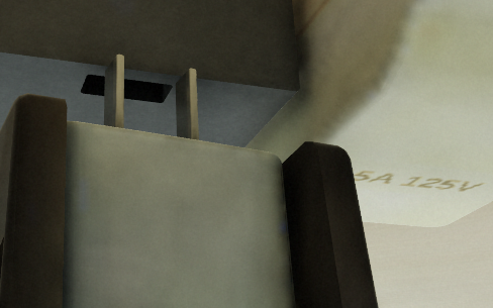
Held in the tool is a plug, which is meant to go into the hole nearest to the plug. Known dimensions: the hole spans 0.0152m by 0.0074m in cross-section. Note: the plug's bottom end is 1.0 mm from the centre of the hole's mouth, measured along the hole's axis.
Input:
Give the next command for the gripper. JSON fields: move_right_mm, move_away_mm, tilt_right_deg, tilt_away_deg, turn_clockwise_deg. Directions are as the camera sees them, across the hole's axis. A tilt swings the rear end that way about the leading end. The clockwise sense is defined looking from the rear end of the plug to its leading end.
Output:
{"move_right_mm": -4.0, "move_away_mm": 9.3, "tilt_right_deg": -1, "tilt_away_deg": 0, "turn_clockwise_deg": -8}

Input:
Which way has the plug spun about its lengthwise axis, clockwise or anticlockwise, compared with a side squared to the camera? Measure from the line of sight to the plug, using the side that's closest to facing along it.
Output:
clockwise

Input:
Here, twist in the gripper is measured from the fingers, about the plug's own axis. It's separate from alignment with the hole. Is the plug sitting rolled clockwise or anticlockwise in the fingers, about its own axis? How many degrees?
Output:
2° clockwise

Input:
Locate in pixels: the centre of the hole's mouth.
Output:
[126, 89]

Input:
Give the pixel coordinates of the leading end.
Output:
[150, 68]

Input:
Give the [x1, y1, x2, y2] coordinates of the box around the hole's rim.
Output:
[79, 74, 174, 103]

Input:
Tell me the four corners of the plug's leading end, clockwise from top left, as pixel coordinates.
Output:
[117, 52], [197, 68], [181, 84], [103, 69]

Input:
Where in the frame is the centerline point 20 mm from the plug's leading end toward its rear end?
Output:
[151, 184]

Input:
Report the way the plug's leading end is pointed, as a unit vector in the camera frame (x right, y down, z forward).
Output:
[-0.03, -0.88, 0.48]

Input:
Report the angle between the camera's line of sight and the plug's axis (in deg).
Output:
62

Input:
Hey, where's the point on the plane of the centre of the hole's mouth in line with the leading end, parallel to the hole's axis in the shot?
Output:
[150, 63]

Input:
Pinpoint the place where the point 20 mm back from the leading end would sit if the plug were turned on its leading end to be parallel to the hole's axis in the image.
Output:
[149, 184]
